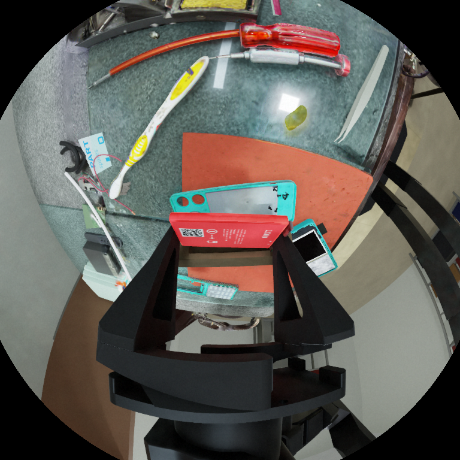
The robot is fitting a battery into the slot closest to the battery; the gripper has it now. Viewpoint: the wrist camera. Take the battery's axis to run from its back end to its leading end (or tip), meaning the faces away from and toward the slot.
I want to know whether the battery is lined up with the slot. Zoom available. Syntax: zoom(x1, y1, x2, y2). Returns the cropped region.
zoom(160, 160, 300, 300)
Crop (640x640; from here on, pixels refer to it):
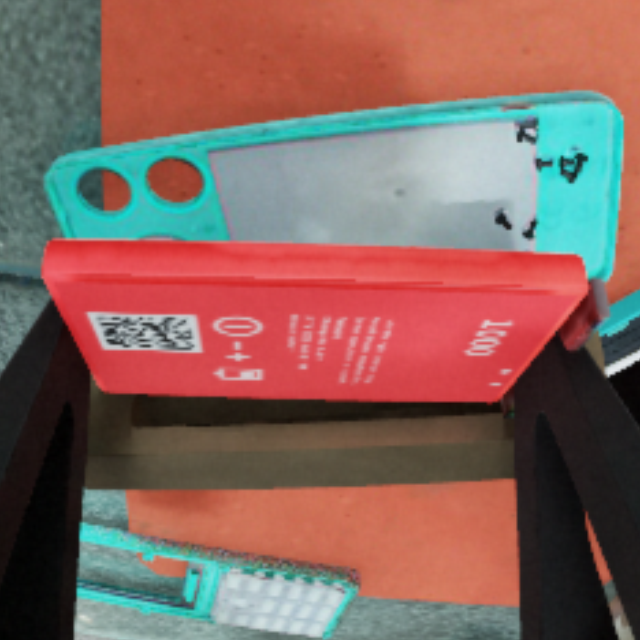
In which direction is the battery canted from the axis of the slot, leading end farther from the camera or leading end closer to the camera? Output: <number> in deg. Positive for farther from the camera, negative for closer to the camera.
+12
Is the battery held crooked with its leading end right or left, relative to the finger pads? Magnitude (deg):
0 degrees
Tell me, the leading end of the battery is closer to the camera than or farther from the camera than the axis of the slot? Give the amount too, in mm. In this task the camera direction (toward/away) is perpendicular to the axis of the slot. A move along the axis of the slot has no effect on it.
Closer, 2.8 mm
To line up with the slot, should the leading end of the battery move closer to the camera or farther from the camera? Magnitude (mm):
Farther, 2.8 mm
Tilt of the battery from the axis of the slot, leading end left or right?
Left
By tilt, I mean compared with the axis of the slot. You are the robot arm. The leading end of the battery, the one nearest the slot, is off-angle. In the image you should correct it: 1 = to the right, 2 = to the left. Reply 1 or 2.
1
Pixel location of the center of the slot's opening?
(318, 397)
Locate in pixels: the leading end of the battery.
(310, 386)
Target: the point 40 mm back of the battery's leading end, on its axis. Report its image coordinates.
(329, 273)
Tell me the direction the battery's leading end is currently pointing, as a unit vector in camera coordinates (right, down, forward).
[-0.07, 0.42, 0.91]
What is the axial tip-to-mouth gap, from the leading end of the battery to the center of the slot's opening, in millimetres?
9.5 mm
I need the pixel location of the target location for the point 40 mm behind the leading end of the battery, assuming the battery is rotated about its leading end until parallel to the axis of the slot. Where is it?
(256, 235)
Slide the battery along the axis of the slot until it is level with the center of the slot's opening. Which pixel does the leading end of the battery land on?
(319, 411)
